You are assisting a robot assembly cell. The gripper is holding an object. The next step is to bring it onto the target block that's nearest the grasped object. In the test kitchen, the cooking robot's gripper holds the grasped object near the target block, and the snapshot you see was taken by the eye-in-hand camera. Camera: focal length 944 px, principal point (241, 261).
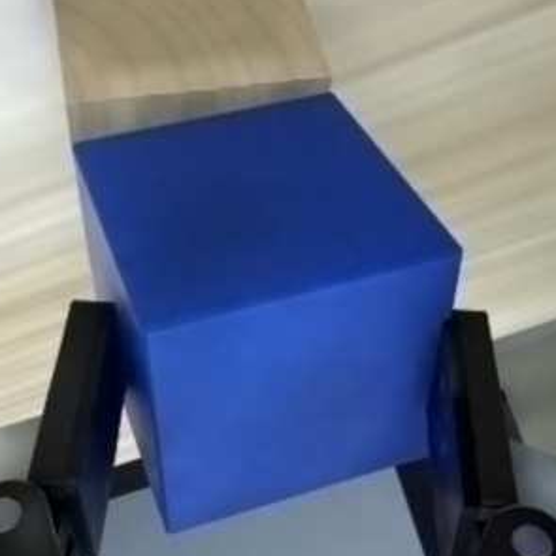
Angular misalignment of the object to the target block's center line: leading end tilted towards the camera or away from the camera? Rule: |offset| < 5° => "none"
Away

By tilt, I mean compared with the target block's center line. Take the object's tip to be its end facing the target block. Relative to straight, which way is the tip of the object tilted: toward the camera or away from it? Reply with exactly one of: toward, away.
away

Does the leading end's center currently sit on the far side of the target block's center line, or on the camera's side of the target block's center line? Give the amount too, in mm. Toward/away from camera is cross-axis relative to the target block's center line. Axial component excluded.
Far side, 0.4 mm

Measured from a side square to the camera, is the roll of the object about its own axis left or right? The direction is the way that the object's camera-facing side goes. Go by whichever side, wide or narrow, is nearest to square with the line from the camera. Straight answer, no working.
Right

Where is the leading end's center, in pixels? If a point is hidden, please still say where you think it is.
(211, 222)

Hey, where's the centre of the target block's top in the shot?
(201, 182)

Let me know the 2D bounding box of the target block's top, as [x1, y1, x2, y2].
[63, 74, 335, 273]

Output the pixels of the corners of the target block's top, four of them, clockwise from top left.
(63, 102), (335, 74), (310, 244), (89, 273)

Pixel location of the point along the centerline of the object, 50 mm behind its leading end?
(304, 399)

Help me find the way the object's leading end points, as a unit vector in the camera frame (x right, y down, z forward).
[-0.33, -0.61, 0.72]

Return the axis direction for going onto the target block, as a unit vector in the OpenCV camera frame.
[-0.19, -0.78, 0.60]

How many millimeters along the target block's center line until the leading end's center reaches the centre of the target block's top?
10.9 mm

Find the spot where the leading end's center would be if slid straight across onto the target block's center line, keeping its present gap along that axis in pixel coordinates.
(211, 221)

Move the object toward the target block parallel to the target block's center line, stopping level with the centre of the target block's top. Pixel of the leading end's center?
(202, 183)
